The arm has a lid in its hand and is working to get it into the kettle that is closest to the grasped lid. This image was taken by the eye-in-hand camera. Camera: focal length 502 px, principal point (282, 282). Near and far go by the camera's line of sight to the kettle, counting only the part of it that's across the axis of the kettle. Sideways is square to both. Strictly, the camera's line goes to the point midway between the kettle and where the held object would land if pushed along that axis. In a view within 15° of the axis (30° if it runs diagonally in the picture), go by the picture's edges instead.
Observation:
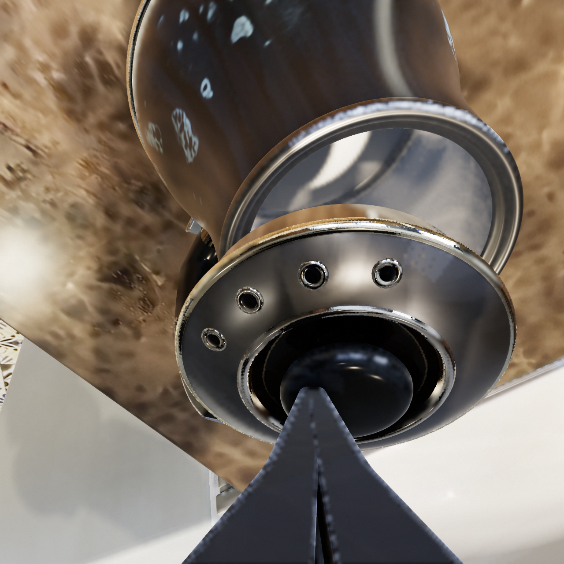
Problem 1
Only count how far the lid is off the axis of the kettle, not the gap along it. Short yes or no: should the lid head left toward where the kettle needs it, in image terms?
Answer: No
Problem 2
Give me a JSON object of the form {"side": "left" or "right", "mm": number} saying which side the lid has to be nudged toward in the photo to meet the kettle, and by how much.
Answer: {"side": "right", "mm": 16.1}
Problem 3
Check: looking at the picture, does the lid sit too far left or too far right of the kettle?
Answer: Too far left
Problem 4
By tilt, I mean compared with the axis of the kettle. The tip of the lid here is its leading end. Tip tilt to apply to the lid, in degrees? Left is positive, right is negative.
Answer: +10°
